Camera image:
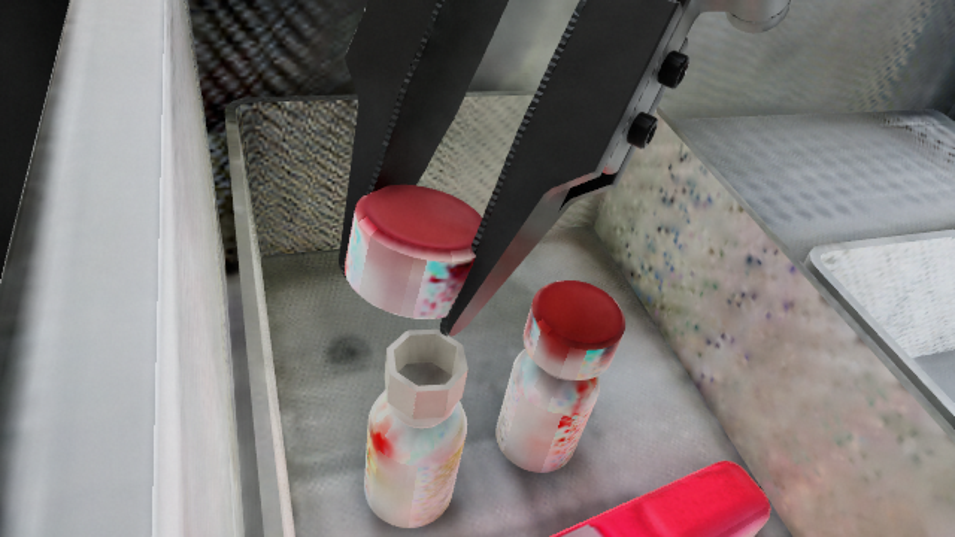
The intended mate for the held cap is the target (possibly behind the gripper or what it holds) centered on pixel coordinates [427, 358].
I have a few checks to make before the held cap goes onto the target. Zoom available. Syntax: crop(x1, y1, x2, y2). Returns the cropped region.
crop(240, 187, 590, 537)
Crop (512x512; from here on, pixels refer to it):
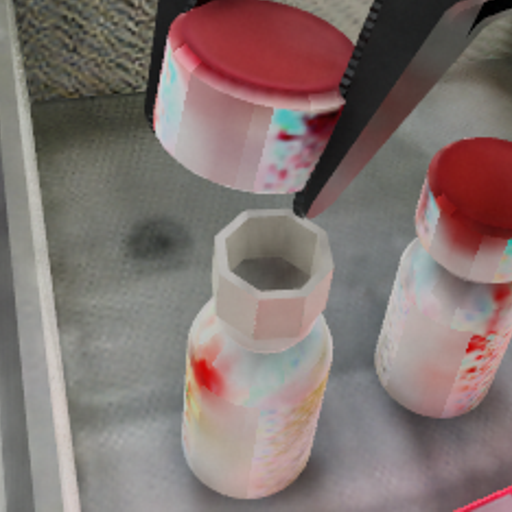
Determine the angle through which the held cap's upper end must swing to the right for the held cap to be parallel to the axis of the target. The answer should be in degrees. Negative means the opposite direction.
-6
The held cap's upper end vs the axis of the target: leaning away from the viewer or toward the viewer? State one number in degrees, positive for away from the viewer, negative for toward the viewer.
10
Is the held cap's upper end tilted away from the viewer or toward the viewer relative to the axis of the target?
away
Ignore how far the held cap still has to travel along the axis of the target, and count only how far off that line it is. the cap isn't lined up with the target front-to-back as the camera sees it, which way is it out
forward, toward the camera
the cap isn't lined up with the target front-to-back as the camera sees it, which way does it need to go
back, away from the camera
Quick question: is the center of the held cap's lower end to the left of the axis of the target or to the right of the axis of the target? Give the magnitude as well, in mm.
left, 5.2 mm
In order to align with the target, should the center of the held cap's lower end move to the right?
yes
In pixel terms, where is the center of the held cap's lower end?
(249,135)
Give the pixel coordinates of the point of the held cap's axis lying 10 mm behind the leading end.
(267,65)
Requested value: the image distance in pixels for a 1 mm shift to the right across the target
6.9
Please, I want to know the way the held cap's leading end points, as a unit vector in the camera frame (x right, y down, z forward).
[-0.26, 0.81, 0.52]
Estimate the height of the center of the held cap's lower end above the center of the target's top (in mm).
30.8 mm
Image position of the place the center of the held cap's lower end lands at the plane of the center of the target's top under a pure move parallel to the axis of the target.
(231,293)
